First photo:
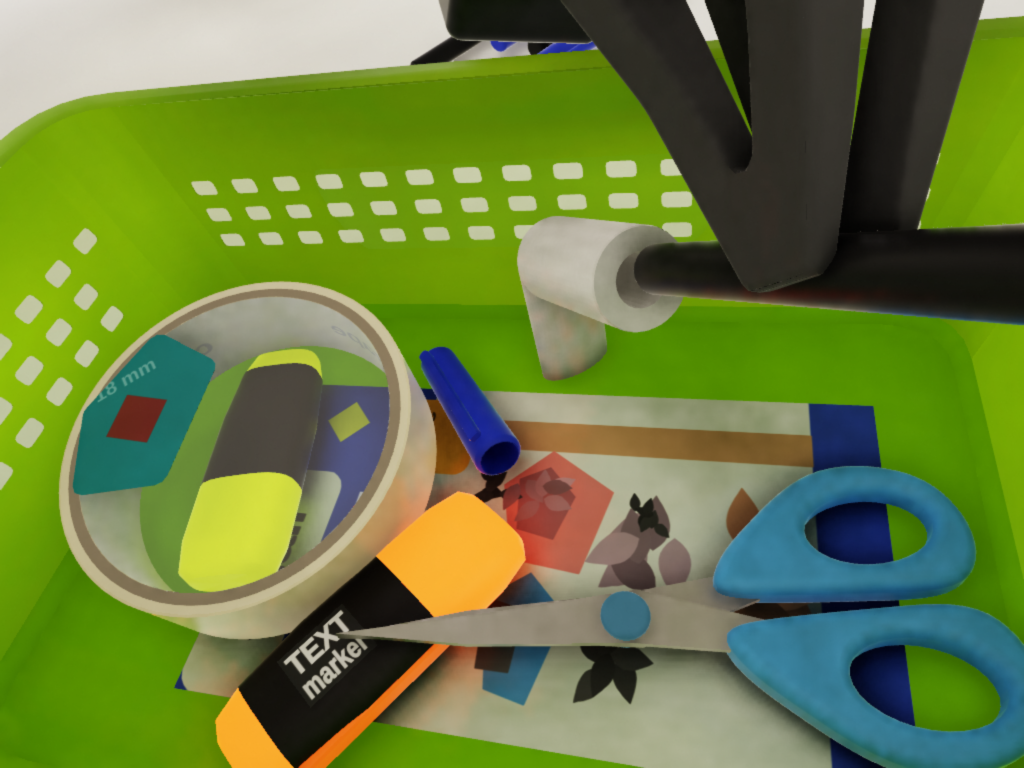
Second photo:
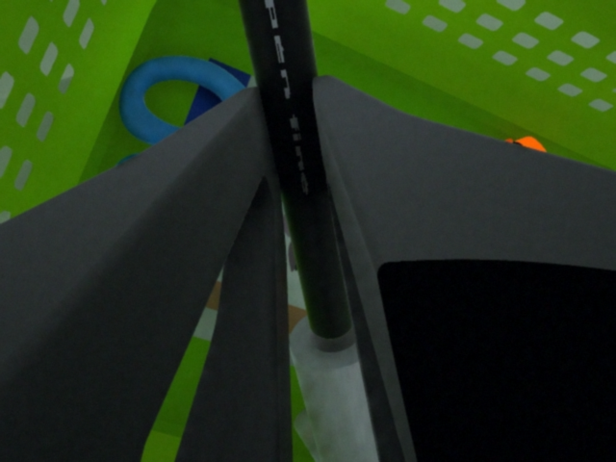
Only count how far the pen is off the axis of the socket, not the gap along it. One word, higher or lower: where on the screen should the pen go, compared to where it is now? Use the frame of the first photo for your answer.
lower

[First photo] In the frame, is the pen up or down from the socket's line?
It's up from the line in the frame.

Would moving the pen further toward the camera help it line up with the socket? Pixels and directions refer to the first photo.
No

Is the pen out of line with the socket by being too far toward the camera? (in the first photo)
Yes

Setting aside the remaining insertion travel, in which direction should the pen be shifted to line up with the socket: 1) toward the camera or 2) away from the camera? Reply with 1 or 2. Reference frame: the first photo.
2

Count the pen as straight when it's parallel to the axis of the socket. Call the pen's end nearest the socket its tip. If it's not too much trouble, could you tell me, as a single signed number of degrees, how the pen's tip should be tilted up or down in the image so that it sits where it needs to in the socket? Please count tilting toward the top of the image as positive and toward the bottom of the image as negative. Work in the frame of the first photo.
+5°

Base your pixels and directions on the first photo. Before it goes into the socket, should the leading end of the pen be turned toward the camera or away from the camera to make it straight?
toward

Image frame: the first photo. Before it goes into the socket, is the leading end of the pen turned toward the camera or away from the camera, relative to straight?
away

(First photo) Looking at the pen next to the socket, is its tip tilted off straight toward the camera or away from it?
Its tip is tilted off away from the camera.
